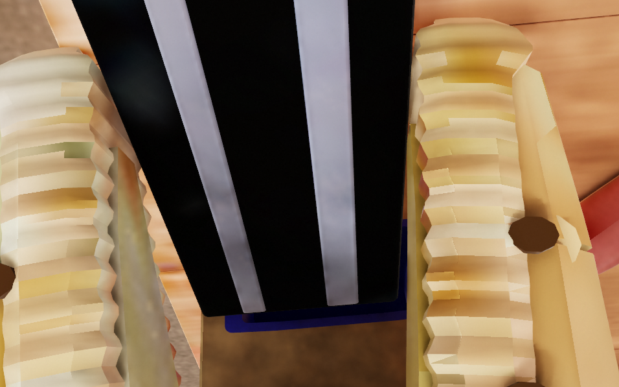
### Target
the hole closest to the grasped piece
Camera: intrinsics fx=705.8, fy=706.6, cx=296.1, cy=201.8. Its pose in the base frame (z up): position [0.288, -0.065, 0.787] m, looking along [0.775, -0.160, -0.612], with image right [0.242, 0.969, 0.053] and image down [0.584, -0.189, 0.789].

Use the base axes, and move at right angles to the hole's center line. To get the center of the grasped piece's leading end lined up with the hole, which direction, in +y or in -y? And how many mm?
9.2 mm +y
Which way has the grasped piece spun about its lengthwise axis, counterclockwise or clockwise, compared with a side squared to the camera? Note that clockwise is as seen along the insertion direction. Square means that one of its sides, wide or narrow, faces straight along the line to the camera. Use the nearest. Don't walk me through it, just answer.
Clockwise
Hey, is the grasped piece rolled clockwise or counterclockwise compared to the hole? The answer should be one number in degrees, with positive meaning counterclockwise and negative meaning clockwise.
-1
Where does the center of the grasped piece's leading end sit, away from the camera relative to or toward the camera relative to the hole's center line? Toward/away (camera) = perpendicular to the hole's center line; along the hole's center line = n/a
Toward
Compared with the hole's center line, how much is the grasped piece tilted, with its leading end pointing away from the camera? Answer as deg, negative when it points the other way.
1
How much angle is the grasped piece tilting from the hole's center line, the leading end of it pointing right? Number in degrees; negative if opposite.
1
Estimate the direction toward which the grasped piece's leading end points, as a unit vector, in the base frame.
[0.99, -0.16, -0.02]
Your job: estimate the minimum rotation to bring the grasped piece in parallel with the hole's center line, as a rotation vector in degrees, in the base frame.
[0, -1, -1]
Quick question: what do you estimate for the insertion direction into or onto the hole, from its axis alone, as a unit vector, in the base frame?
[0.98, -0.18, 0.00]
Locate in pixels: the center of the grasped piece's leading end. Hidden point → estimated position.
[297, 266]
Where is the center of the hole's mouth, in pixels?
[329, 273]
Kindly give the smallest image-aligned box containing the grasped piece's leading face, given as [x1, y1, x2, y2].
[203, 216, 398, 319]
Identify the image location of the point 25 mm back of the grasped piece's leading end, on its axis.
[289, 217]
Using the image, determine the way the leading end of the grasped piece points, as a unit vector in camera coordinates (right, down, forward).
[0.09, 0.59, 0.80]
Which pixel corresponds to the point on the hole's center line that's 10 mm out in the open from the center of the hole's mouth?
[328, 255]
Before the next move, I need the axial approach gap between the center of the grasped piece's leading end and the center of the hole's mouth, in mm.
15.7
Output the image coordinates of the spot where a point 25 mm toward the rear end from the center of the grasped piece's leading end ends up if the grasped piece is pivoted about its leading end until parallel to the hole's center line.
[291, 215]
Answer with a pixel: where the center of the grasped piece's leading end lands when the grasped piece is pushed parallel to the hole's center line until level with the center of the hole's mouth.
[300, 293]
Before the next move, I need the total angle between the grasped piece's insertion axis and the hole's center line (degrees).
2
